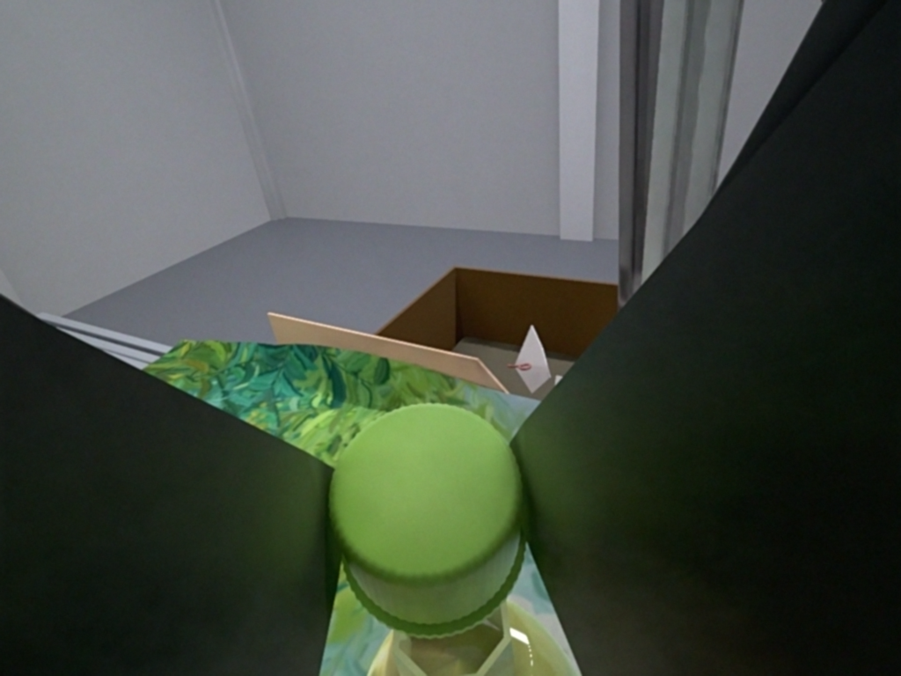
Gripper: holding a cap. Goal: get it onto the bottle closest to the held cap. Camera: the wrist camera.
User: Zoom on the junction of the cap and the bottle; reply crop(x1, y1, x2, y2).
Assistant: crop(300, 316, 660, 676)
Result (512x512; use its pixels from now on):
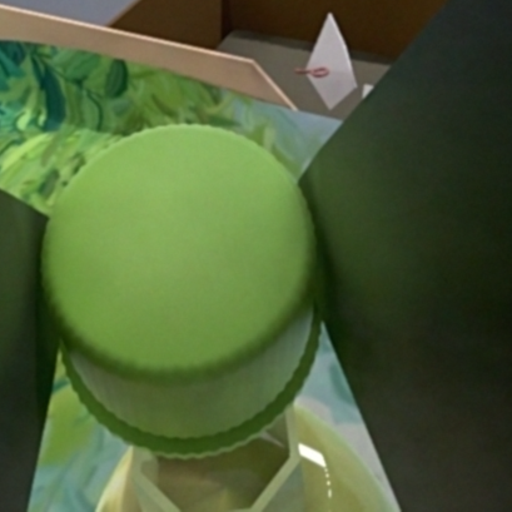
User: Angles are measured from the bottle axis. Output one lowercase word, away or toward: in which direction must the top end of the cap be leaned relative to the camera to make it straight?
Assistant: away
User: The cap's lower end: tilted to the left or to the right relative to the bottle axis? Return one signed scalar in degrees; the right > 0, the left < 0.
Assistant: -1
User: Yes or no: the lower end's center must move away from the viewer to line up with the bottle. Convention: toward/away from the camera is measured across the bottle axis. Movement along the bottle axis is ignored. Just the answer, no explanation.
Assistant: Yes
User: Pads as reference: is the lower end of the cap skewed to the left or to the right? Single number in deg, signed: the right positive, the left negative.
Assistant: 0
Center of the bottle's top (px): (214, 432)
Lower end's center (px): (190, 309)
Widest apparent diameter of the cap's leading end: 270 px
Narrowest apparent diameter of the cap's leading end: 256 px
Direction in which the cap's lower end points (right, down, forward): [0.05, 0.69, 0.72]
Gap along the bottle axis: 31.8 mm
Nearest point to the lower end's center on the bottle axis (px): (186, 292)
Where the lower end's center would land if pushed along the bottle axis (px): (219, 450)
